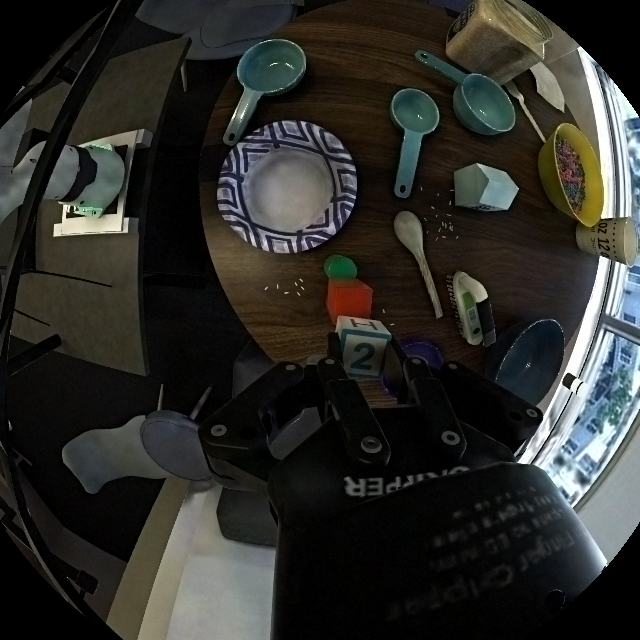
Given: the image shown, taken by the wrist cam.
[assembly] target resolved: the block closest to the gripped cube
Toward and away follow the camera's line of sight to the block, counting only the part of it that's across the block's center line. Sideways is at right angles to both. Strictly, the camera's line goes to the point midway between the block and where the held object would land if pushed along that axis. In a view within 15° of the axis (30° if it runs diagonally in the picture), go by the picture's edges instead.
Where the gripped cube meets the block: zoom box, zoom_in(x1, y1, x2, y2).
zoom_in(280, 260, 400, 380)
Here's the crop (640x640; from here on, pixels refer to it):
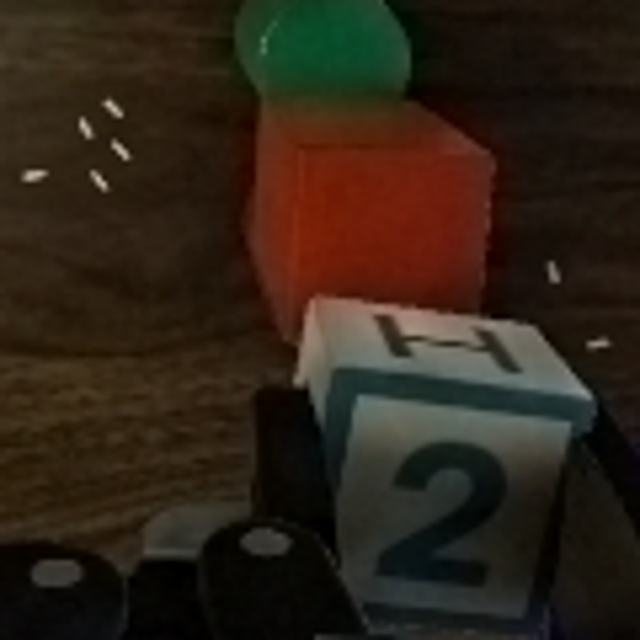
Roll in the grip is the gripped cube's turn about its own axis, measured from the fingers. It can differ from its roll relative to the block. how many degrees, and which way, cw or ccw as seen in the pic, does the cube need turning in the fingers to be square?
6° ccw
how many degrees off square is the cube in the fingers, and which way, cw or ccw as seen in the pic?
6° cw
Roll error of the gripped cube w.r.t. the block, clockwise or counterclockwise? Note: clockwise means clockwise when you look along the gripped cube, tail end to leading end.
clockwise
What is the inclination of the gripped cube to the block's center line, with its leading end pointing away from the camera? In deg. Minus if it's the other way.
2
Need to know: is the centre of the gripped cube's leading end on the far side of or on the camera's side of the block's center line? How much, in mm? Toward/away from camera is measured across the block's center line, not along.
12.9 mm to the far side
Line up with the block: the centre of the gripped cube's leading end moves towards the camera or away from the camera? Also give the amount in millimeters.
12.9 mm towards
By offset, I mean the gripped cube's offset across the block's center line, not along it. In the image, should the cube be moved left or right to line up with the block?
Right
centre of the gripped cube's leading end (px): (403,418)
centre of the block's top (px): (390,248)
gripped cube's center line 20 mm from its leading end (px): (428,476)
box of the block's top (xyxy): [283, 143, 497, 348]
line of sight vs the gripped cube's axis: 22°
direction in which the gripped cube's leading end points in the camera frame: [-0.02, -0.28, 0.96]
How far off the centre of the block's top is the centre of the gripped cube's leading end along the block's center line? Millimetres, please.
Unclear from this far: about 11 to 32 mm. A closer look would help.
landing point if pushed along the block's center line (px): (371,356)
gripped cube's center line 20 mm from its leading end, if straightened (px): (434,478)
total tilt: 2°
